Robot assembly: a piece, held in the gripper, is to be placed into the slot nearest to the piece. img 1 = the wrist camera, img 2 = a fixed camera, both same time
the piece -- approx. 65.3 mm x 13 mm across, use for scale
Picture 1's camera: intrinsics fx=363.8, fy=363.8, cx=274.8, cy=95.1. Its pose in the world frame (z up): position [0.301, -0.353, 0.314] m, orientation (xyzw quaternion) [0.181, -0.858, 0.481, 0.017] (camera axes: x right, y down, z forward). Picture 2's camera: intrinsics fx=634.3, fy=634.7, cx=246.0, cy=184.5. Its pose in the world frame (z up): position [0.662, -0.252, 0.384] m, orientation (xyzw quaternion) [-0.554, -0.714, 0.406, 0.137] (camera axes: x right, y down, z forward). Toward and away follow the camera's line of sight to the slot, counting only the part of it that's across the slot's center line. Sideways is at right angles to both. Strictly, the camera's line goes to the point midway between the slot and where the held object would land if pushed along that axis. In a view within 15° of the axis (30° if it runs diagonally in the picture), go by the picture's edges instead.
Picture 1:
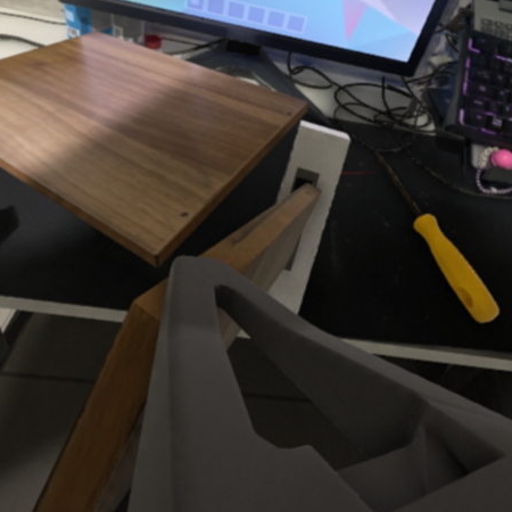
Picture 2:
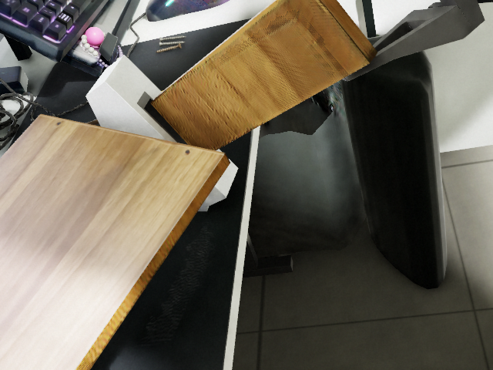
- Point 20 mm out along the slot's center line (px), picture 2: x=189, y=120

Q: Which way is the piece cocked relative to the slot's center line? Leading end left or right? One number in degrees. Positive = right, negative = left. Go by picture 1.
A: 11

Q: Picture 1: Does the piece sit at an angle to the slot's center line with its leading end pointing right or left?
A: Right
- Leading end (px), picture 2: x=180, y=126

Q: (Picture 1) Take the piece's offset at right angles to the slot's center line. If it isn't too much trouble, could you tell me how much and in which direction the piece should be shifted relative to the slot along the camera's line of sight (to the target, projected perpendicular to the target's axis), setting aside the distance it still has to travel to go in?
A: 1 mm toward the camera

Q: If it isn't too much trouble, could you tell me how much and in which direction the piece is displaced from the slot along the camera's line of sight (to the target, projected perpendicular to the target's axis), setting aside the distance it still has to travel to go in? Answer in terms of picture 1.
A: 1 mm away from the camera
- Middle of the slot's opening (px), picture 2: x=174, y=130
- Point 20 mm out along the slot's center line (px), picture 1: x=292, y=231
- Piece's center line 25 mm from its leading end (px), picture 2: x=194, y=117

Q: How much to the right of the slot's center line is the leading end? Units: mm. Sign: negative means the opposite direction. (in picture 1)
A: 2

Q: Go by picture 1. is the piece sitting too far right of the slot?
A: yes
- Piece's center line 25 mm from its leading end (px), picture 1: x=288, y=233
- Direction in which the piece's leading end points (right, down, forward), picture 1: [0.27, 0.10, 0.96]
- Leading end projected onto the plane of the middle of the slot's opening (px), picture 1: x=296, y=221
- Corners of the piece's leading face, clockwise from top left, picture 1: x=307, y=182, x=322, y=190, x=284, y=267, x=270, y=258

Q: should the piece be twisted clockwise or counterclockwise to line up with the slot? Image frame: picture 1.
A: counterclockwise

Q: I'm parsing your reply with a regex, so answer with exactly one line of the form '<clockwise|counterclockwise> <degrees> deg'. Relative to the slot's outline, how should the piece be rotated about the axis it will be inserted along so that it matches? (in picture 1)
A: counterclockwise 9 deg
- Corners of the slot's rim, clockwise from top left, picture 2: x=150, y=98, x=203, y=150, x=198, y=160, x=143, y=108
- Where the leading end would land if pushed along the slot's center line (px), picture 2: x=176, y=129
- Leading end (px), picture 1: x=296, y=224
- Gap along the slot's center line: 5 mm
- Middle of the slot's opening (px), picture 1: x=294, y=219

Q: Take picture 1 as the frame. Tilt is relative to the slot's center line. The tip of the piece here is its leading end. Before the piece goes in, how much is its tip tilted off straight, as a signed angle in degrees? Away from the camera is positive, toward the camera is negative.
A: +9°

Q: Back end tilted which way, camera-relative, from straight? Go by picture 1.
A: Toward the camera.
